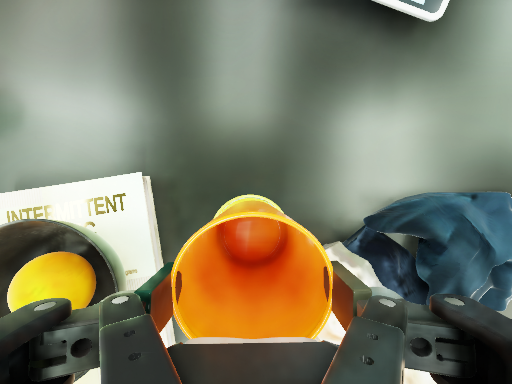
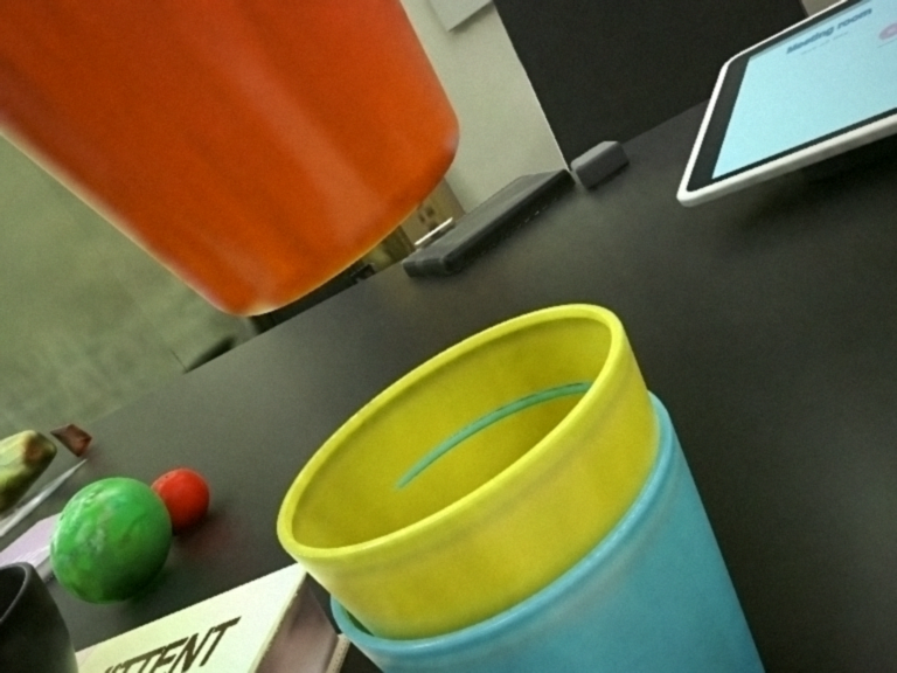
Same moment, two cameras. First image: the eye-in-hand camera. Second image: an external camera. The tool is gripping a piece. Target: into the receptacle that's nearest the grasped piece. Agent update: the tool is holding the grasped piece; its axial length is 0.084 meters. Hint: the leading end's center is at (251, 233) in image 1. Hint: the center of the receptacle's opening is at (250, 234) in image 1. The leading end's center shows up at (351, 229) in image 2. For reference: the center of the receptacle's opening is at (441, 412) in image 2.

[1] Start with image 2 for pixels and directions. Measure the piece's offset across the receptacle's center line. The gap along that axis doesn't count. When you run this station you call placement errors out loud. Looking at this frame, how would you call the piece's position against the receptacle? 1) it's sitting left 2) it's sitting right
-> 2

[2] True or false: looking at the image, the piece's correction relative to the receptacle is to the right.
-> False
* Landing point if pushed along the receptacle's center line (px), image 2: (455, 392)
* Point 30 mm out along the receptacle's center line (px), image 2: (358, 286)
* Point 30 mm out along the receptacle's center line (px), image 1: (250, 240)
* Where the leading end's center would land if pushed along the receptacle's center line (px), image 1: (251, 227)

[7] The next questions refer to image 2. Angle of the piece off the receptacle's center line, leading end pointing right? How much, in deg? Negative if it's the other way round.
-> +6

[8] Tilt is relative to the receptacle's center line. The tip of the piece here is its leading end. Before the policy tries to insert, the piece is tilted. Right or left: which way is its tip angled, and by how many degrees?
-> Right, 6 degrees

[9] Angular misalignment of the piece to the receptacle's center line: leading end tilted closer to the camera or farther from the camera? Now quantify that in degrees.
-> 8° farther

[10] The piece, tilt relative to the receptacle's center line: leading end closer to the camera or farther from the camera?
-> Farther
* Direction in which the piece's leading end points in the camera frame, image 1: [-0.02, -0.16, 0.99]
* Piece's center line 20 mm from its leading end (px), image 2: (282, 143)
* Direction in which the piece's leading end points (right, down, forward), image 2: [0.57, 0.72, 0.39]

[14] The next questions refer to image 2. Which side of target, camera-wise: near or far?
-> Far.

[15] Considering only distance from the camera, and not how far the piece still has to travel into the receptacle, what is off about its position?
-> It is too far from the camera
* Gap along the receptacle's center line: 39 mm
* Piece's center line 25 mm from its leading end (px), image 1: (252, 245)

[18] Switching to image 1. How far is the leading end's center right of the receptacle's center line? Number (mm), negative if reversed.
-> +1
